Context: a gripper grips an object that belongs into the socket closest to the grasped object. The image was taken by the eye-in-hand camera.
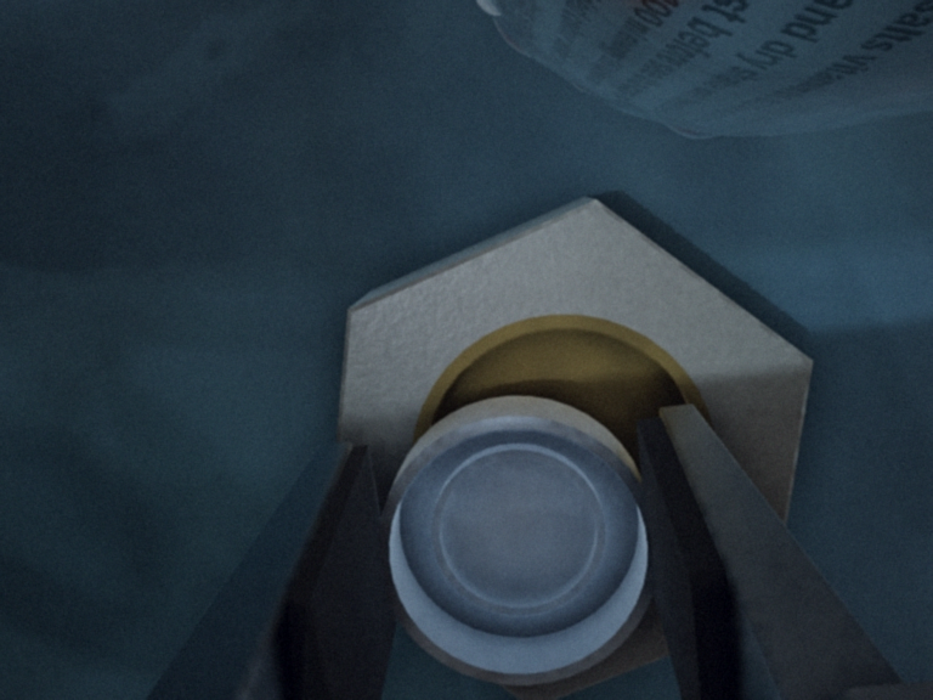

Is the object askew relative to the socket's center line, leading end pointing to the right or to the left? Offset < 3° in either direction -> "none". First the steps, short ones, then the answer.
Leading end at (518, 520)
10 mm back along its center line: (517, 547)
If it were straight, that would be at (518, 546)
The difference has a component of 1.3 px to the left
At about 8.15 px/mm, that's 1.3 / 8.15 = 0.2 mm
Its tail end leans asin(0.2 / 10) = 1° that way, so its leading end points to the right
Answer: none
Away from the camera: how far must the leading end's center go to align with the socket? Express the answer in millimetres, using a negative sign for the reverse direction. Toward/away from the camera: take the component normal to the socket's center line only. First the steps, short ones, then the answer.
Leading end at (518, 520), socket at (563, 465)
Gap along the axis ≈ 0.7 mm
Pushed straight in, it lands at (518, 518)
Its miss has a component of 48.7 px further from the camera
Scale that way ≈ 7.31 px/mm
Offset = 48.7 / 7.31 = 6.7 mm
Answer: -6.7
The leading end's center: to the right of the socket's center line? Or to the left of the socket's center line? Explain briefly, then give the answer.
Leading end at (518, 520), socket at (563, 465)
Gap along the axis ≈ 0.7 mm
Pushed straight in, it lands at (518, 518)
Its miss has a component of 49.6 px to the left
Scale that way ≈ 7.58 px/mm
Offset = 49.6 / 7.58 = 6.5 mm
Answer: left
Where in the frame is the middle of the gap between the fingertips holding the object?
(514, 516)
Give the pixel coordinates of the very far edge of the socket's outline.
(574, 597)
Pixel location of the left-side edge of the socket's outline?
(424, 477)
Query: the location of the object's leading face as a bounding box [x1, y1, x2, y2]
[390, 394, 648, 641]
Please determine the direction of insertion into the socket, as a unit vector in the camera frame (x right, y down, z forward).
[0.04, -0.16, 0.99]
